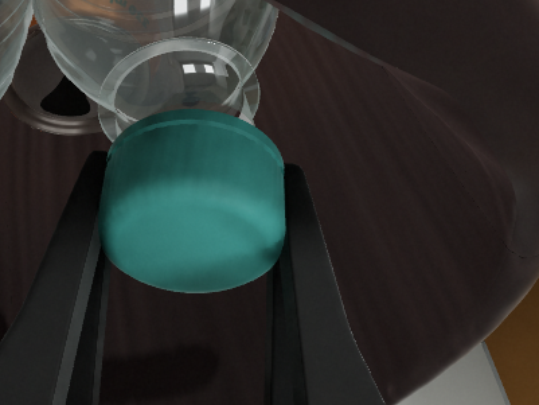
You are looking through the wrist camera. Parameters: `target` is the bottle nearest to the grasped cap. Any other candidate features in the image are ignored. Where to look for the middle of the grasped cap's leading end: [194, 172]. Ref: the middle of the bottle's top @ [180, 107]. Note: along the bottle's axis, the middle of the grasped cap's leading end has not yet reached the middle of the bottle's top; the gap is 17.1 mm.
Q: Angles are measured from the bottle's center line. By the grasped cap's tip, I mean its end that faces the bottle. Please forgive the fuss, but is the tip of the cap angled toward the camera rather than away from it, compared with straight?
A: No
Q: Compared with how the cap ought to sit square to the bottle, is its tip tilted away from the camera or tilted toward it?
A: Away from the camera
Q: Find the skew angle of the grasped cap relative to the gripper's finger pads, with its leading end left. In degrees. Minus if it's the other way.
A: 0
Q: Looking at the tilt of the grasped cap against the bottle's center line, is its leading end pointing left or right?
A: Right
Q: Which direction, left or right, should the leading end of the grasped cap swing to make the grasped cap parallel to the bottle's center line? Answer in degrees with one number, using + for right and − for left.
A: -12
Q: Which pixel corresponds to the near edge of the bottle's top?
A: [167, 43]
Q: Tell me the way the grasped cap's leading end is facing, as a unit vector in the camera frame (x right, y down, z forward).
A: [0.01, -0.76, 0.65]
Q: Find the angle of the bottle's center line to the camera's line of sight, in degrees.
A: 44 degrees
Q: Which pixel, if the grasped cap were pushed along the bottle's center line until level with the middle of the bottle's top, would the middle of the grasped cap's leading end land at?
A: [181, 106]
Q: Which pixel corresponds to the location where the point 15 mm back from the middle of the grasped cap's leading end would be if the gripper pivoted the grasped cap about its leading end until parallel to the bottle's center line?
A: [209, 242]
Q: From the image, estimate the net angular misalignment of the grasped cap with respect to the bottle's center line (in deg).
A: 12 degrees
